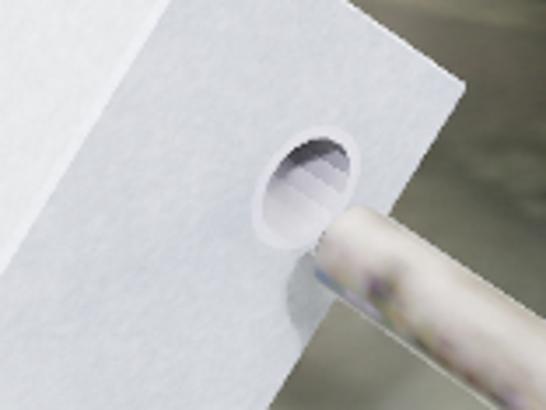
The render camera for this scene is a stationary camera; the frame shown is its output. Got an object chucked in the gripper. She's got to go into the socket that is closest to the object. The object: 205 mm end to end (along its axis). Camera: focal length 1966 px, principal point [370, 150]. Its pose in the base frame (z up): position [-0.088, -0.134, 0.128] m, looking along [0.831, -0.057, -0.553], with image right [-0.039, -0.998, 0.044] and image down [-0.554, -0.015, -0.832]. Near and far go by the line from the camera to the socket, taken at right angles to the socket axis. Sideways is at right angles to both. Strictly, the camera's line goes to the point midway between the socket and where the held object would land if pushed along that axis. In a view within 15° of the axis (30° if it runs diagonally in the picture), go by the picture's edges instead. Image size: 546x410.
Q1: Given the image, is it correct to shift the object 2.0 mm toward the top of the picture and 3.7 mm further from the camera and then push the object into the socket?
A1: Yes. It's already straight, so go ahead.

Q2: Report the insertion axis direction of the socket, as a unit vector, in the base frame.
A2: [0.76, 0.65, 0.00]

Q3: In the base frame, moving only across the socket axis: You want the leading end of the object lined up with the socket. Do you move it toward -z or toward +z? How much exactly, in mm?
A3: 1.3 mm -z

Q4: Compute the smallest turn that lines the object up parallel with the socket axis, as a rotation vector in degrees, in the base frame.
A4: [0, 0, 0]

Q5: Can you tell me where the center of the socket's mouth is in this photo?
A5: [306, 188]

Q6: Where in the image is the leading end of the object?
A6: [341, 242]

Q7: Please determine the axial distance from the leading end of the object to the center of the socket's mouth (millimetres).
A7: 8.5

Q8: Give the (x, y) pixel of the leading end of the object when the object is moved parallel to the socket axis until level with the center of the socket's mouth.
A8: [269, 193]

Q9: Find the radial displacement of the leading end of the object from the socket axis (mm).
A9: 4.2
